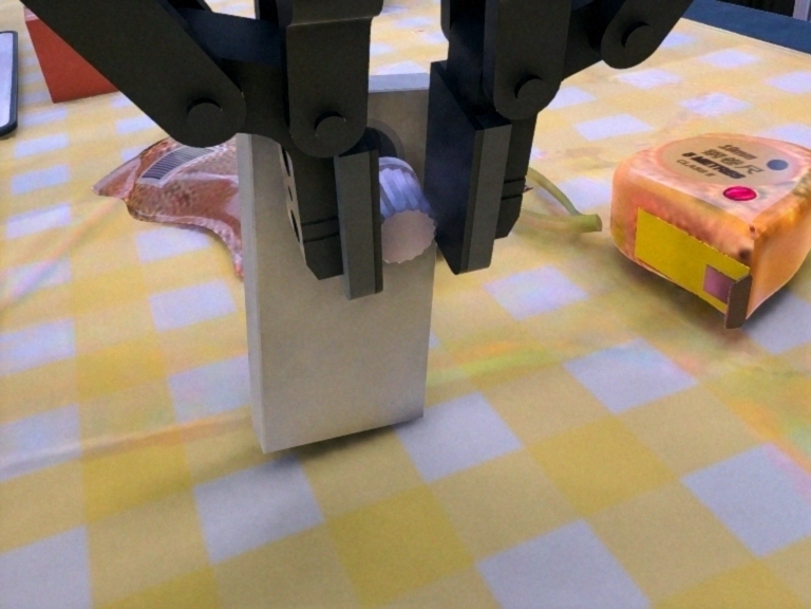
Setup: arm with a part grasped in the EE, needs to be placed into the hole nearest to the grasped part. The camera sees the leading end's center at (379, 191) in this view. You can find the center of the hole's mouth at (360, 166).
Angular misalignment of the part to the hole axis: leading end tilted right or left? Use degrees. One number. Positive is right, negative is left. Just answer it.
3
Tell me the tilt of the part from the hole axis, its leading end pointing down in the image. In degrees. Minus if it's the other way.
-13
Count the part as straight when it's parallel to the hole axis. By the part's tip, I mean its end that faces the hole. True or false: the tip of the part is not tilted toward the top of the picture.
False
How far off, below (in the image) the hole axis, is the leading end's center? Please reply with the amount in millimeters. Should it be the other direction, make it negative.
2.6
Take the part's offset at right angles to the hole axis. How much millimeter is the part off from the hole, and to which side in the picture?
0.9 mm to the right
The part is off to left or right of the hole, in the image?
Right
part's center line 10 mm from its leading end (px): (394, 218)
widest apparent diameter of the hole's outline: 81 px
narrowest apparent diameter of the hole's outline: 71 px
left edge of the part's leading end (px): (341, 195)
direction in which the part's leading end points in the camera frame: [-0.33, -0.67, 0.67]
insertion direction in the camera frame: [-0.40, -0.47, 0.79]
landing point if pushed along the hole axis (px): (364, 176)
